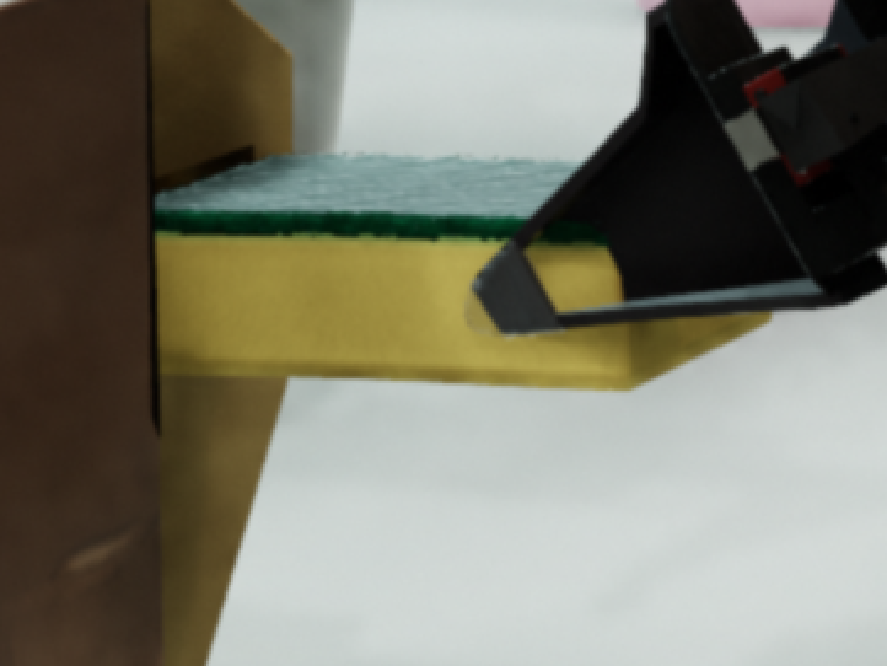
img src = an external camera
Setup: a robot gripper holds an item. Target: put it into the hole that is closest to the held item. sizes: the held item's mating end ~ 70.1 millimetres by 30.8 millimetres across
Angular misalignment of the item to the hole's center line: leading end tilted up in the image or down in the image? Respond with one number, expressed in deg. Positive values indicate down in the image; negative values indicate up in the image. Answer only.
4
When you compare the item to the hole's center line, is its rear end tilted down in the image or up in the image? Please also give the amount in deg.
Up, 4°
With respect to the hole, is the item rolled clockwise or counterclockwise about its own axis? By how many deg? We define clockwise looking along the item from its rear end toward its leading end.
Clockwise, 1°
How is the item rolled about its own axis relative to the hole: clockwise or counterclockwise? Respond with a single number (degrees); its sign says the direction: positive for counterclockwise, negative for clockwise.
-1
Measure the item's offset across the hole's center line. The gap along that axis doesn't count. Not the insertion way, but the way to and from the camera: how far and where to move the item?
4 mm closer to the camera
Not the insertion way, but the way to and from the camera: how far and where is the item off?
4 mm too far from the camera
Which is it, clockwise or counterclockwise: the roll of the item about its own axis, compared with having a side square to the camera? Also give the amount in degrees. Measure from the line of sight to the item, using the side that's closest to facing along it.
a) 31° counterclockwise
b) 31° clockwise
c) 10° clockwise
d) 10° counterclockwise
d
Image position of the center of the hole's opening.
[166, 258]
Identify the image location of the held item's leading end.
[193, 256]
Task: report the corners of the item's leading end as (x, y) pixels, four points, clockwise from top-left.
[101, 206], [271, 148], [280, 304], [111, 371]
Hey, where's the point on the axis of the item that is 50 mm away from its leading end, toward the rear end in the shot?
[437, 263]
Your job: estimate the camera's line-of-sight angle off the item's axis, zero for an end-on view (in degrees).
62°
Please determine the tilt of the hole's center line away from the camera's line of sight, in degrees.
62°
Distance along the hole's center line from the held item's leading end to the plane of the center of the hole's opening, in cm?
0.4 cm
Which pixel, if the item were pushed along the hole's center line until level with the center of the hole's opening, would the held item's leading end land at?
[176, 255]
